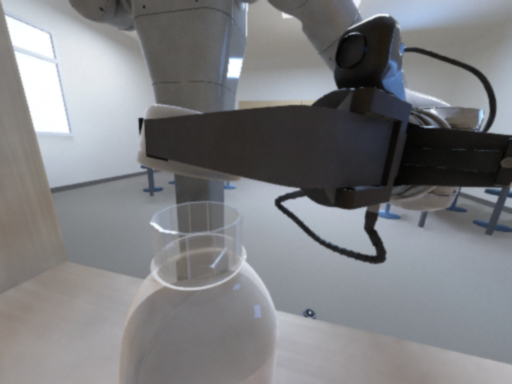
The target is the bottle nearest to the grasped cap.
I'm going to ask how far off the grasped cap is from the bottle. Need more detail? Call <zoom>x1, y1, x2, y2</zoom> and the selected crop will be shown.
<zoom>100, 150, 280, 330</zoom>
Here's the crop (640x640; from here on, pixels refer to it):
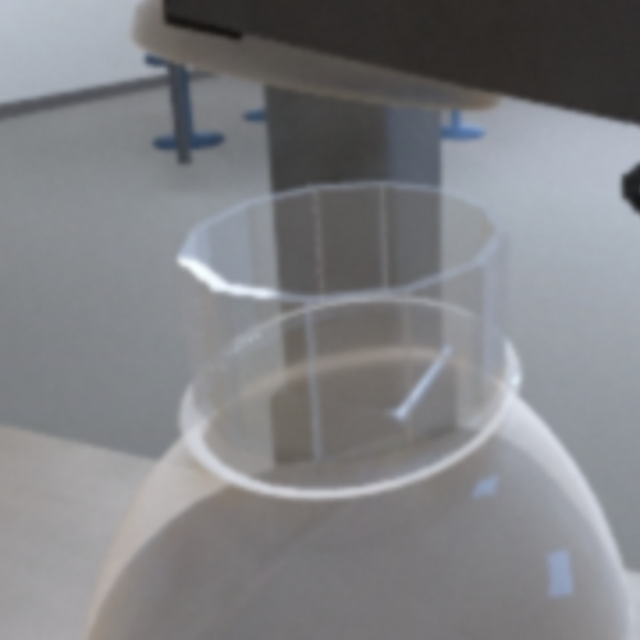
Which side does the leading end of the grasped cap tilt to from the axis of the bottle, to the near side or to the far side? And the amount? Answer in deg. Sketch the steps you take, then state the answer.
If it were straight, the grasped cap would be seen about 81° from end-on
It's seen about 84° from end-on
Its top leans 84 - 81 = 3° to the far side, so its leading end points to the near side
Answer: 3° to the near side
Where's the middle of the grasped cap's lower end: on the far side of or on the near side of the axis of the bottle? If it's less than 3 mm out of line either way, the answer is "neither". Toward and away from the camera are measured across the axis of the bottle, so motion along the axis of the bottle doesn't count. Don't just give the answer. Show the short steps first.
Leading end at (331, 73), bottle at (354, 229)
Gap along the axis ≈ 16.6 mm
Pushed straight on, it lands at (337, 205)
Its miss has a component of 24.4 px to the far side
Scale that way ≈ 2.92 px/mm
Offset = 24.4 / 2.92 = 8.4 mm
Answer: Far side
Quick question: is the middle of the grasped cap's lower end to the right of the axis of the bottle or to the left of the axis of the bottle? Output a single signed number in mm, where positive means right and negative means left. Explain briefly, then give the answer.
Leading end at (331, 73), bottle at (354, 229)
Gap along the axis ≈ 16.6 mm
Pushed straight on, it lands at (337, 205)
Its miss has a component of 14.9 px left
Scale that way ≈ 8.75 px/mm
Offset = 14.9 / 8.75 = 1.7 mm
Answer: -1.7
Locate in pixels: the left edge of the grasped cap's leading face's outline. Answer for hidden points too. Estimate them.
(134, 39)
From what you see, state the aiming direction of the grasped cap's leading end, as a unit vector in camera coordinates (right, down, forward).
[-0.20, 0.97, 0.15]
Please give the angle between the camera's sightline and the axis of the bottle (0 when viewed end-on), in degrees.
69
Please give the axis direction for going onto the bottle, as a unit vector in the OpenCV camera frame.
[-0.04, 0.97, 0.26]
